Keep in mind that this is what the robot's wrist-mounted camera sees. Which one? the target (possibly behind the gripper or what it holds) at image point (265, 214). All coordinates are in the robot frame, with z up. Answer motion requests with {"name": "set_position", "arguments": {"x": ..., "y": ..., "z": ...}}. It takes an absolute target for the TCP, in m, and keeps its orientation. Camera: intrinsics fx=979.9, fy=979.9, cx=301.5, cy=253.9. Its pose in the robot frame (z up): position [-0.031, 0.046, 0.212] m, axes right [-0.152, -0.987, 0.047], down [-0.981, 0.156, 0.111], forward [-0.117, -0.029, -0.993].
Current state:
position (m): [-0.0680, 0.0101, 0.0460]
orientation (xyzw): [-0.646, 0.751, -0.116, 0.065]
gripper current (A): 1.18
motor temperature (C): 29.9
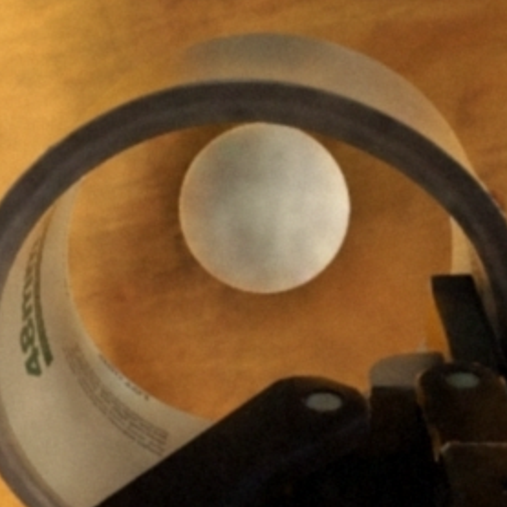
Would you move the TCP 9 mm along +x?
{"name": "set_position", "arguments": {"x": -0.0590, "y": 0.0101, "z": 0.0460}}

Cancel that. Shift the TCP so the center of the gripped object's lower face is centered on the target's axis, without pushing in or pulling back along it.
{"name": "set_position", "arguments": {"x": -0.0611, "y": 0.0071, "z": 0.0460}}
